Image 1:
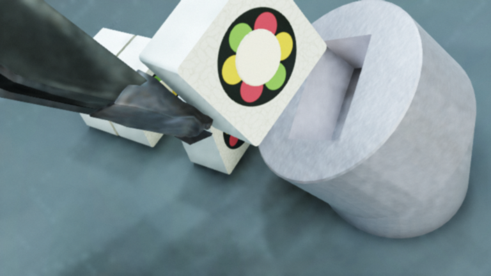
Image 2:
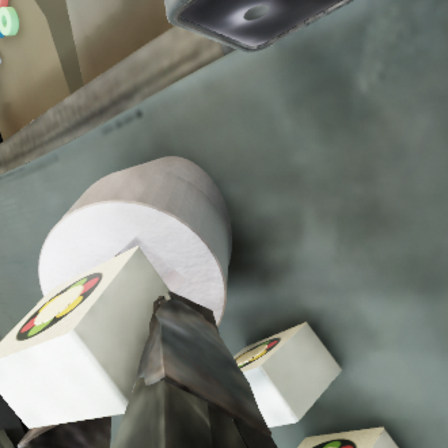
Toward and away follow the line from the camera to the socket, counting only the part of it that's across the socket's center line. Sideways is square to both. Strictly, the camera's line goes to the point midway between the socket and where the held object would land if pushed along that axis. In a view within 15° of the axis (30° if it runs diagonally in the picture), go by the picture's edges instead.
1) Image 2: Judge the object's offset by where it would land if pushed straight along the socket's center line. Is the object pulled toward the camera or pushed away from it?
pulled
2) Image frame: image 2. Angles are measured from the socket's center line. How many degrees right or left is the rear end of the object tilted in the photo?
9° left.
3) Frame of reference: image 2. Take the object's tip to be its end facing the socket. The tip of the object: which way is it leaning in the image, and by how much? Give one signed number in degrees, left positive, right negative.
-9°
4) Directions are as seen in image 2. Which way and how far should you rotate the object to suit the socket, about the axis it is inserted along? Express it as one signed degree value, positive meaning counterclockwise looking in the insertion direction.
+13°
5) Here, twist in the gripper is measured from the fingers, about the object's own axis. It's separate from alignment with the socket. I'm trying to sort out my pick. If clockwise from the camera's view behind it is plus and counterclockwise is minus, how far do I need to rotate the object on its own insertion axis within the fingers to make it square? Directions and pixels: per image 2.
-11°
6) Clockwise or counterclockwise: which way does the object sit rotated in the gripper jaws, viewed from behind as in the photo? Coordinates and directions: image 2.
Clockwise
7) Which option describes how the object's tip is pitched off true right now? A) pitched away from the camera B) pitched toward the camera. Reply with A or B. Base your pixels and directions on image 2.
B
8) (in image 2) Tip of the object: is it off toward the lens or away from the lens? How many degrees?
Toward the lens, 6°
